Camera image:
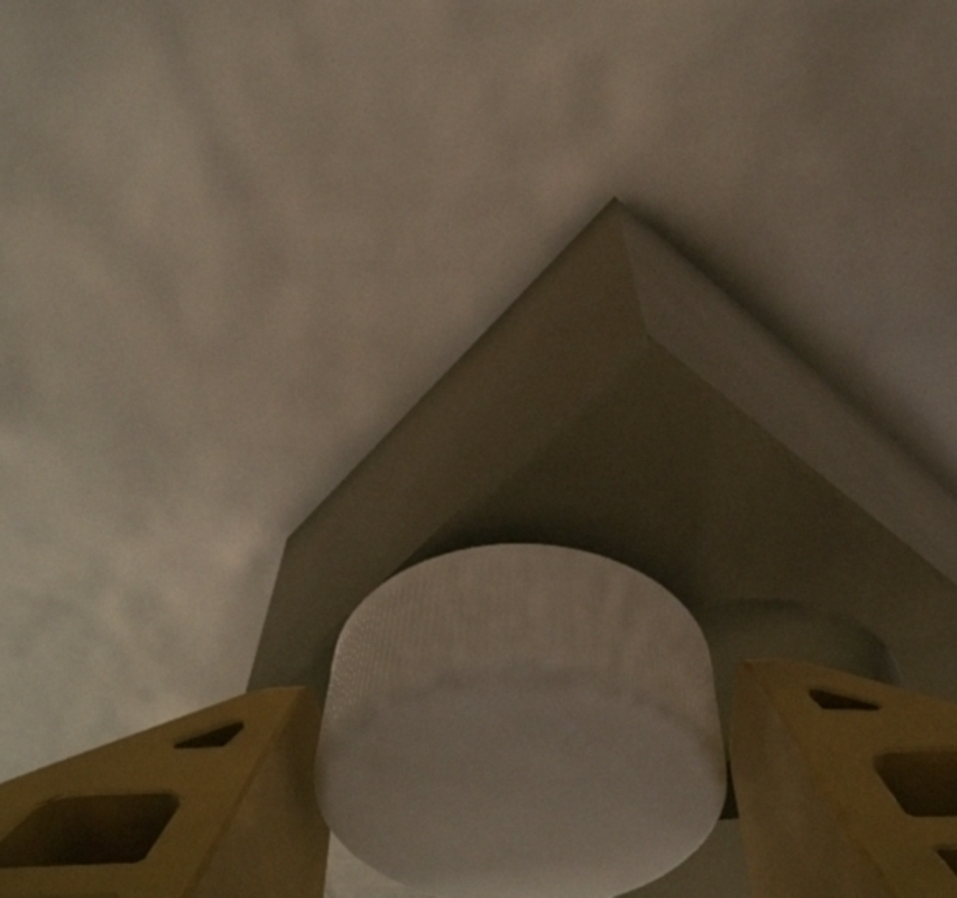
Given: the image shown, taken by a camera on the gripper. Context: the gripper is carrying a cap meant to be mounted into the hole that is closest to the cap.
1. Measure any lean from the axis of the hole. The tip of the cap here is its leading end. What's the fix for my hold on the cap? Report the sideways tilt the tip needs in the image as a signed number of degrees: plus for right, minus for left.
-2°
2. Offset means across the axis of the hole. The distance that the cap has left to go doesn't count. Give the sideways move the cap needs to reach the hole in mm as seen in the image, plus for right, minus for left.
+20.8 mm
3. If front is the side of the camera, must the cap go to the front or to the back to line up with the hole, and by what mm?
To the back, 16.8 mm.
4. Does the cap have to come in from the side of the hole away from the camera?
No
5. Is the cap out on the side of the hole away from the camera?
No
